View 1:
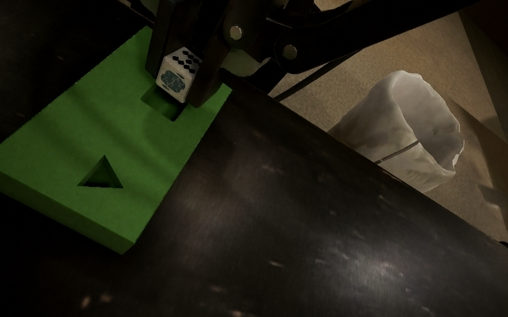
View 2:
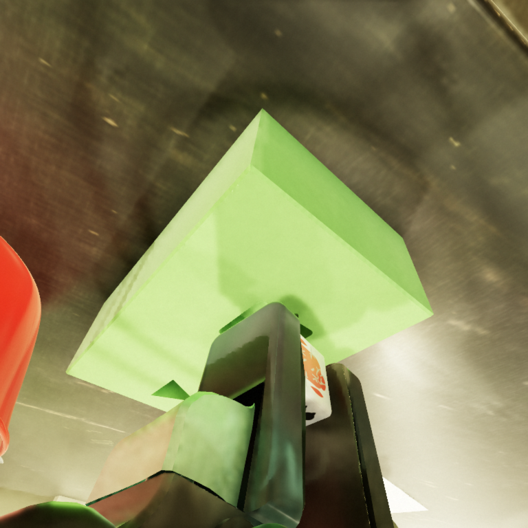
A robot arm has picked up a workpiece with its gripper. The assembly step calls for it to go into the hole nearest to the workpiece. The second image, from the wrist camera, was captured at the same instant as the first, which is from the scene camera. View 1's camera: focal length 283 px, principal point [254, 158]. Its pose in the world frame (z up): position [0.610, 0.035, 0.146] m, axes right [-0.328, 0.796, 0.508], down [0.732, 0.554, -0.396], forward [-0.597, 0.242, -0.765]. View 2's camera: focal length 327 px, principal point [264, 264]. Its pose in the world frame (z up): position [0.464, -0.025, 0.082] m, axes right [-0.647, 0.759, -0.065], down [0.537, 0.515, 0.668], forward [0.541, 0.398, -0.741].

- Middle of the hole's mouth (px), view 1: [166, 99]
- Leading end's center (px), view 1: [178, 87]
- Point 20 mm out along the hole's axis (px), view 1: [179, 73]
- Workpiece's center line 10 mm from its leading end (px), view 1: [184, 71]
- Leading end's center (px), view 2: [279, 351]
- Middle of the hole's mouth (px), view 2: [265, 332]
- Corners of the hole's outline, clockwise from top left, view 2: [216, 332], [260, 299], [315, 332], [268, 359]
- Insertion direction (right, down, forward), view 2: [0.06, -0.67, 0.74]
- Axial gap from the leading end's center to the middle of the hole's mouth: 7 mm
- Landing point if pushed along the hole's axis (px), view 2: [280, 327]
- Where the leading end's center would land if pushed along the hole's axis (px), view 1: [173, 95]
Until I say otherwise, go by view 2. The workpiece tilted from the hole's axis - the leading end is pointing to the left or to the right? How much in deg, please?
1° left
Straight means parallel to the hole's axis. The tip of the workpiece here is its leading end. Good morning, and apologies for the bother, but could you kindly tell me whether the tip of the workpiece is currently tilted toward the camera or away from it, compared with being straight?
Away
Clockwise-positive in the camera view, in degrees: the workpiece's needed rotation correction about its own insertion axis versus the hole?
-9°
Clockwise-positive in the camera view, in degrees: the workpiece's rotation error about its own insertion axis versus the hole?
9°
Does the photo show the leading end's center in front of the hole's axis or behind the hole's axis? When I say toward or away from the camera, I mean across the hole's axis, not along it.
In front
